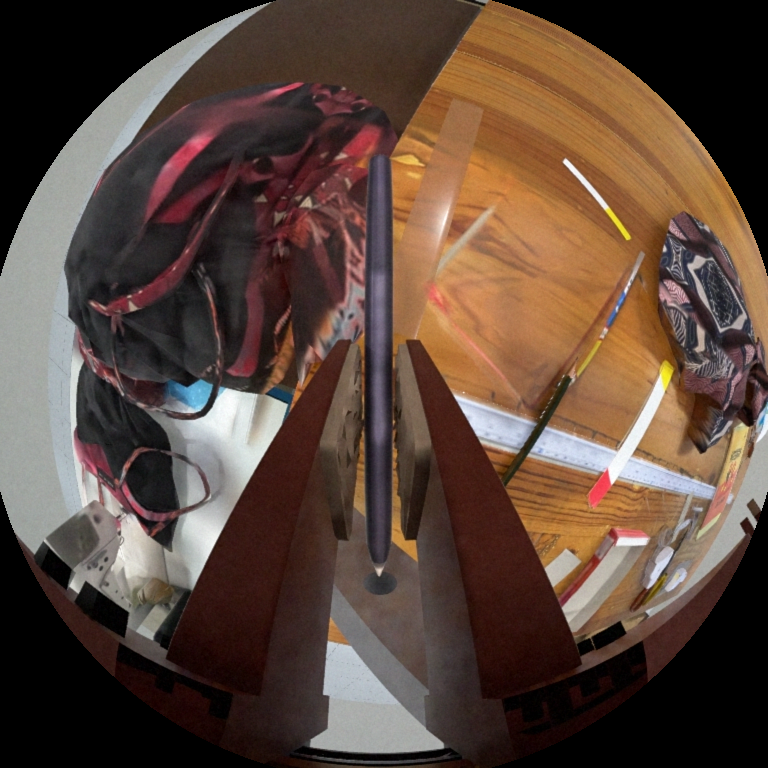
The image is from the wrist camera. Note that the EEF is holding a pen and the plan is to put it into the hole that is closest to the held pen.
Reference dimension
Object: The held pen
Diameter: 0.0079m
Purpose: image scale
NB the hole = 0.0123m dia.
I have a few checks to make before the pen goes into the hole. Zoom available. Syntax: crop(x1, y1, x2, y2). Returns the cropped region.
crop(340, 510, 450, 620)
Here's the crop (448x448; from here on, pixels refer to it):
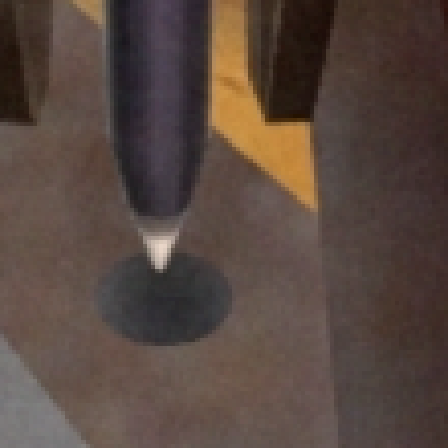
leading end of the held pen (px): (159, 266)
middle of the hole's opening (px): (164, 296)
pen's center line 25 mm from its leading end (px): (158, 44)
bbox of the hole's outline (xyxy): [94, 249, 233, 347]
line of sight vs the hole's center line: 40 degrees
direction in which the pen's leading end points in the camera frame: [0.00, 0.99, 0.13]
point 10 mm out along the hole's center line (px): (162, 226)

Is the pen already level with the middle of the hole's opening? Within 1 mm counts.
no
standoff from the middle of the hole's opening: 7.7 mm
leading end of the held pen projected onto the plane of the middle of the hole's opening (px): (161, 319)
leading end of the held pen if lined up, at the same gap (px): (162, 243)
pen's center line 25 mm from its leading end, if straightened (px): (153, 46)

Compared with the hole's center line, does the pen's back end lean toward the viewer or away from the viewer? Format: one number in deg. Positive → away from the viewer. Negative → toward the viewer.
1

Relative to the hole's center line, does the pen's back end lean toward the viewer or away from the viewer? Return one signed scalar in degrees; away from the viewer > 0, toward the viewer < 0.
1

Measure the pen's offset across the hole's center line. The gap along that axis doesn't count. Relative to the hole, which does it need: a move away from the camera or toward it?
away

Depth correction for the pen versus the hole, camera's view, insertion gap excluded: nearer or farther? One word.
farther

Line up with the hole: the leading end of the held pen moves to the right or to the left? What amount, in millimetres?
right, 0.3 mm
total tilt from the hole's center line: 1 degree
